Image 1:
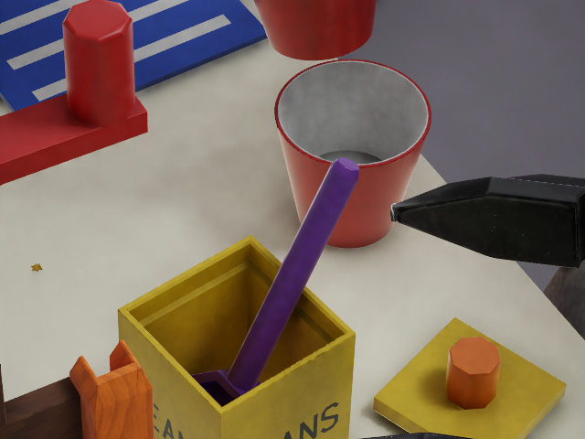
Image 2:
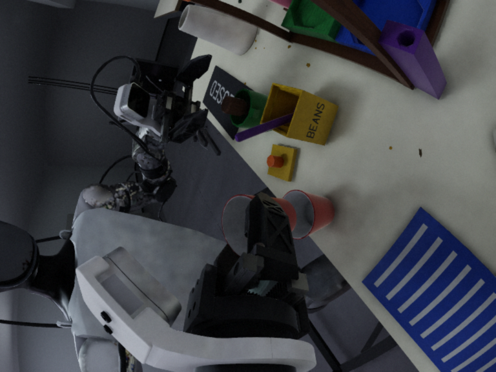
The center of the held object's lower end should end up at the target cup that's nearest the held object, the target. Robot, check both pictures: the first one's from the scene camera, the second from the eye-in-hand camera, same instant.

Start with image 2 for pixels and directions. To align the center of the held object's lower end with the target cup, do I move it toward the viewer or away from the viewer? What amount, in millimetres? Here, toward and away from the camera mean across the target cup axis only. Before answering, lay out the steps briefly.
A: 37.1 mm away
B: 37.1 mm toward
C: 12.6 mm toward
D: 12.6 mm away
Image 2: leading end at [281, 216], target cup at [295, 214]
Image 1: leading end at [320, 32], target cup at [352, 111]
Let g be the gap along the axis, d the offset away from image 2's camera, and s the offset downward in image 2
s ≈ 0.4 mm
In image 2 it looks 13.6 mm out along the axis: 0.69 g + 0.73 d = 13.6
In image 1 it looks -12.3 mm across the axis (right is positive): 0.98 d + 0.18 s = -12.3
Solving: g = 33.1 mm, d = -12.6 mm
Answer: D
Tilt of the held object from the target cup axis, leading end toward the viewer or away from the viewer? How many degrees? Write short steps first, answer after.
If it were straight, the held object would be seen about 47° from end-on
It's seen about 38° from end-on
Its back end leans 47 - 38 = 9° toward the viewer, so its leading end points away from the viewer
Answer: 9° away
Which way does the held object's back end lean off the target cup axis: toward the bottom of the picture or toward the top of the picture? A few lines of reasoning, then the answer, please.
Leading end at [281, 216]
50 mm back along its center line: [243, 228]
If it were straight, that would be at [235, 220]
The difference has a component of 8.1 px toward the bottom of the picture
At about 1.25 px/mm, that's 8.1 / 1.25 = 6.5 mm
Its back end leans asin(6.5 / 50) = 7° that way, so its leading end points toward the top of the picture
Answer: Down
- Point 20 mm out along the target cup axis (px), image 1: [355, 68]
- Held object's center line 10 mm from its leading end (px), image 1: [317, 6]
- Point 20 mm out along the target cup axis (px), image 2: [282, 216]
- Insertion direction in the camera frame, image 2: [0.82, 0.01, 0.58]
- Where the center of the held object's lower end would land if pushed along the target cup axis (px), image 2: [304, 214]
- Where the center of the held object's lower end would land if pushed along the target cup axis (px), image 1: [317, 104]
